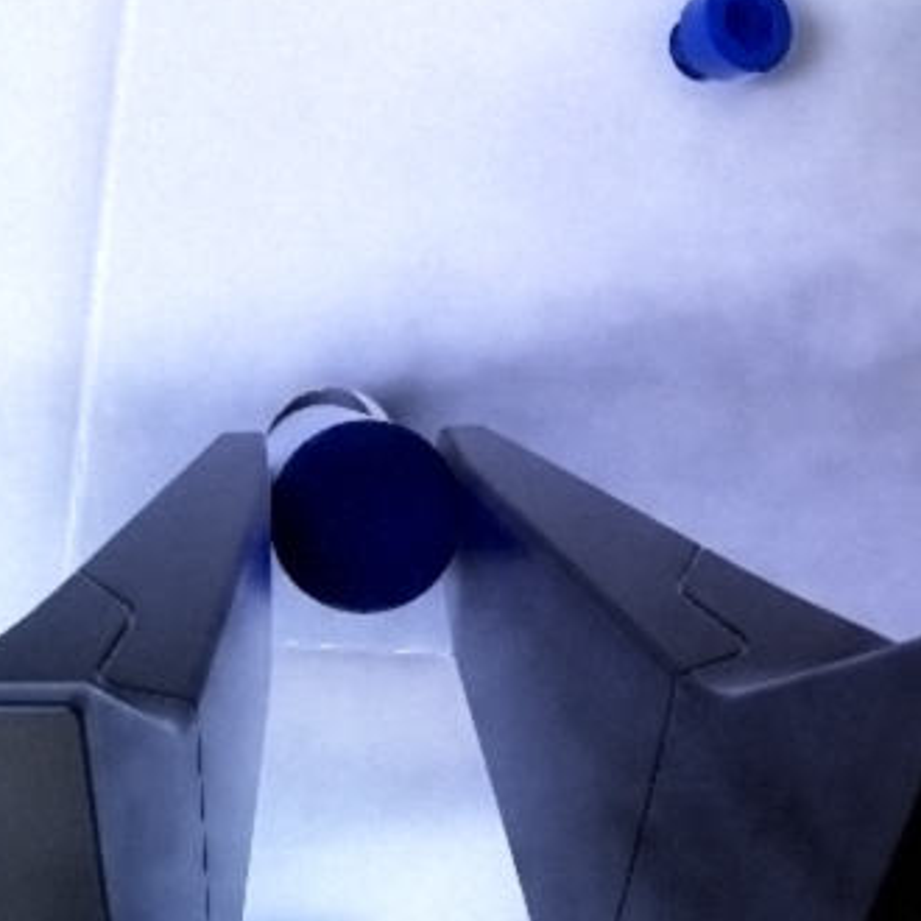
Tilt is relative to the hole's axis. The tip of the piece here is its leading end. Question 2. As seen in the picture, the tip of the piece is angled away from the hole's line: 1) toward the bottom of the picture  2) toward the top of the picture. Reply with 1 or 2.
1
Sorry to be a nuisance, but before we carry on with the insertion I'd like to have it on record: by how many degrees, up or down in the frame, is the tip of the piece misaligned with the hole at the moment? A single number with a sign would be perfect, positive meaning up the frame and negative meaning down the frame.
-3°
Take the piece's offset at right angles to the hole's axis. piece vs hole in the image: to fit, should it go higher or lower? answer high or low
high
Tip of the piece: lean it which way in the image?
Left
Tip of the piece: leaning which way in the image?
Right
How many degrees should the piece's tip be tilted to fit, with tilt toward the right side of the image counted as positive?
-4°
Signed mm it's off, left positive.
1.5 mm
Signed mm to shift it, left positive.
-1.5 mm
